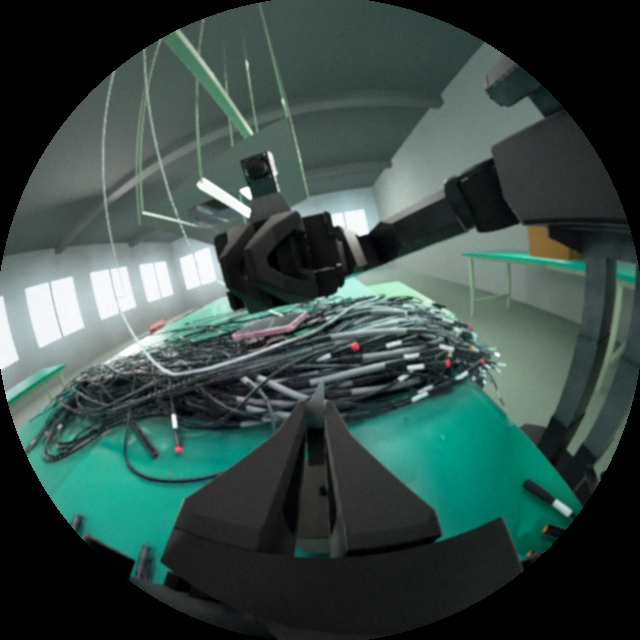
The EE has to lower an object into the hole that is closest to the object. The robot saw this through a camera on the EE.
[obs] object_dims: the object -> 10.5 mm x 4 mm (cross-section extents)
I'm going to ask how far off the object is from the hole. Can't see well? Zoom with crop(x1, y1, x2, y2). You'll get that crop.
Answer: crop(260, 410, 370, 520)
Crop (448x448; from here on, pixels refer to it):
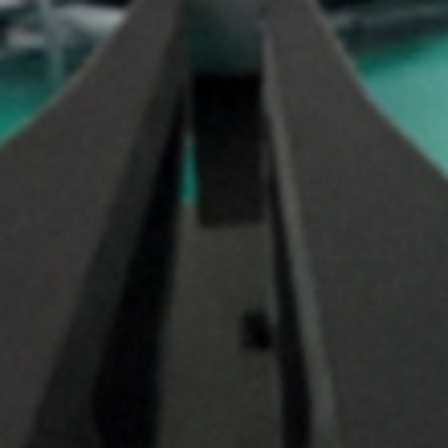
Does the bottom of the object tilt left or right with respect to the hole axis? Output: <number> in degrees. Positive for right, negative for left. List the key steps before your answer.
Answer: Bottom at (232, 220)
30 mm back along its center line: (228, 87)
If it were straight, that would be at (182, 82)
The difference has a component of 42.0 px right
At about 8.07 px/mm, that's 42.0 / 8.07 = 5.2 mm
Its upper end leans asin(5.2 / 30) = 10° that way, so its bottom points left
=> -10
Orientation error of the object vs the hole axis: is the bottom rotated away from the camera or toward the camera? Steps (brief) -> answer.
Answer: Bottom at (232, 220)
30 mm back along its center line: (228, 87)
If it were straight, that would be at (182, 82)
The difference has a component of 15.7 px toward the camera
At about 5.32 px/mm, that's 15.7 / 5.32 = 3.0 mm
Its upper end leans asin(3.0 / 30) = 6° that way, so its bottom points away from the camera
=> away
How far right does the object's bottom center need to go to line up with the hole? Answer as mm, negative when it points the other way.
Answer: +1.9
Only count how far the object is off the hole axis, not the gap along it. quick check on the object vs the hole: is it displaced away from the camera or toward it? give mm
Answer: away from the camera, 7.4 mm
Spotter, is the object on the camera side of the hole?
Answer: No
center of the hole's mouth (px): (286, 328)
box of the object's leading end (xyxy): [194, 206, 270, 233]
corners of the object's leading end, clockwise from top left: (194, 212), (266, 206), (270, 227), (197, 233)
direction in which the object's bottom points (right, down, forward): [0.00, 0.95, 0.32]
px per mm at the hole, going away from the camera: 5.1
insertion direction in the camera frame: [0.20, 0.94, 0.27]
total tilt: 12°
